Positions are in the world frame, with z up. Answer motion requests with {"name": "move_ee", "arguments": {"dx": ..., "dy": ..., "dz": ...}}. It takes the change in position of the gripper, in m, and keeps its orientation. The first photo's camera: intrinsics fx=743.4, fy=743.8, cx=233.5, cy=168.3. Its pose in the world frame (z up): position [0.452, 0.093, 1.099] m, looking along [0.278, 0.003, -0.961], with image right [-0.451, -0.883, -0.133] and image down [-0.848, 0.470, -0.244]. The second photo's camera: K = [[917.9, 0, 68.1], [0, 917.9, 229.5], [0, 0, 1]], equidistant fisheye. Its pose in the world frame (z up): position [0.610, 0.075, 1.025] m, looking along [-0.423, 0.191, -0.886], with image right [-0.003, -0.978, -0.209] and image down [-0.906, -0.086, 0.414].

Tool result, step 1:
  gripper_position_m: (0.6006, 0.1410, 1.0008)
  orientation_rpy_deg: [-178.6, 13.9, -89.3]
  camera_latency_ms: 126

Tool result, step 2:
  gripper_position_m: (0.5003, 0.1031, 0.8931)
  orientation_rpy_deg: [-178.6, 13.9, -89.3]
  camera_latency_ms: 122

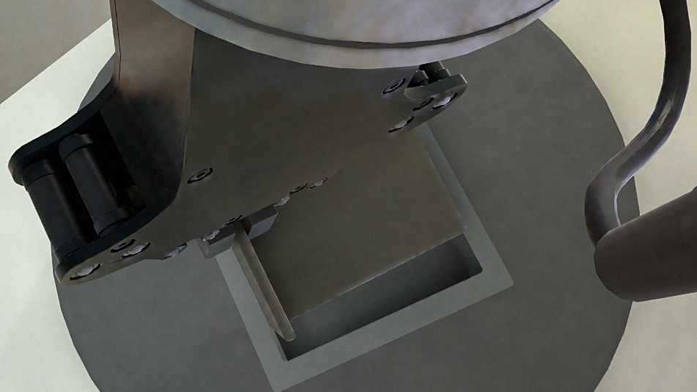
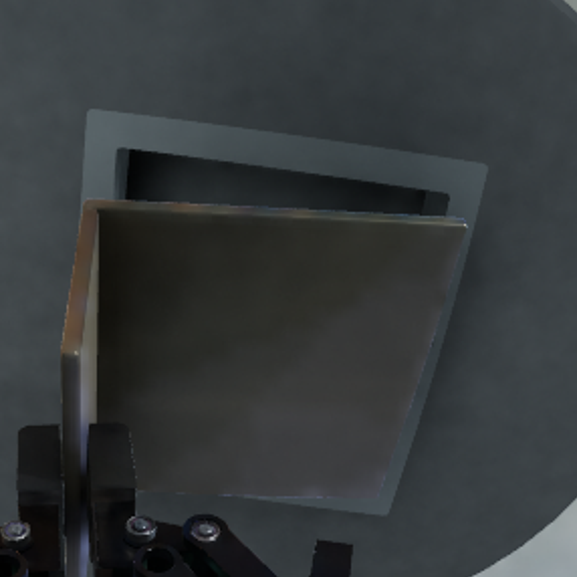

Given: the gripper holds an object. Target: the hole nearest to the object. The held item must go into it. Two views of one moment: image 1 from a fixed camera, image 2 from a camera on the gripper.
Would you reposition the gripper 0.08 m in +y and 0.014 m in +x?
{"name": "move_ee", "arguments": {"dx": 0.0140, "dy": 0.0800, "dz": 0.0000}}
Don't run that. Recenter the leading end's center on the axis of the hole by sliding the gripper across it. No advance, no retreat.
{"name": "move_ee", "arguments": {"dx": -0.0092, "dy": -0.0006, "dz": 0.0000}}
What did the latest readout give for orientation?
[-178.6, 13.9, -89.3]
